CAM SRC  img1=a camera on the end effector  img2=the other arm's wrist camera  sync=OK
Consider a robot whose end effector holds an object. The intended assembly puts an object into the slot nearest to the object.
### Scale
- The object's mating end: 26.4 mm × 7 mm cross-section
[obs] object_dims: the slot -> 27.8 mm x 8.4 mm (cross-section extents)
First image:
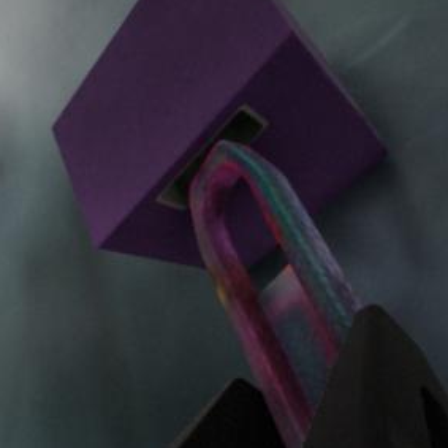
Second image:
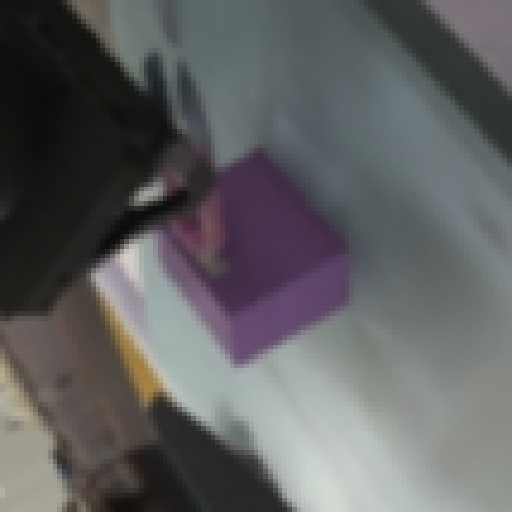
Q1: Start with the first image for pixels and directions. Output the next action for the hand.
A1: Roll the object 14° clockwise, as seen from its back end. Then guide it straight in.
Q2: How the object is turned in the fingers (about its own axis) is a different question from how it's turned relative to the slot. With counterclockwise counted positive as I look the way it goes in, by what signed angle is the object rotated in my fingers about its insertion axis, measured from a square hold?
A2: 11°
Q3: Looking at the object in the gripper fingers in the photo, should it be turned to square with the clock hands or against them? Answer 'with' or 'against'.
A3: with
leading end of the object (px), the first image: x=214, y=166
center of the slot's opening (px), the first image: x=210, y=162
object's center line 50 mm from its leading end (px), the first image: x=314, y=361
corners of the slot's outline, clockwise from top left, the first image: x=240, y=108, x=264, y=126, x=185, y=207, x=158, y=197
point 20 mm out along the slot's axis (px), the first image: x=246, y=232
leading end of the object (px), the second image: x=199, y=246
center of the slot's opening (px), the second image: x=199, y=248
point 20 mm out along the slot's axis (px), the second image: x=193, y=219
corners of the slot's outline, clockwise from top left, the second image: x=173, y=231, x=190, y=221, x=225, y=266, x=207, y=276
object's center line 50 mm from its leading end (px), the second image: x=184, y=167
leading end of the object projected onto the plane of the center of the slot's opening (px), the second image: x=199, y=247
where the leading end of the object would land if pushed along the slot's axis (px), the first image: x=212, y=163
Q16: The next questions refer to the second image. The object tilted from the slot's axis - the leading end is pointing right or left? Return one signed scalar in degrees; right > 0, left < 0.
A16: 0
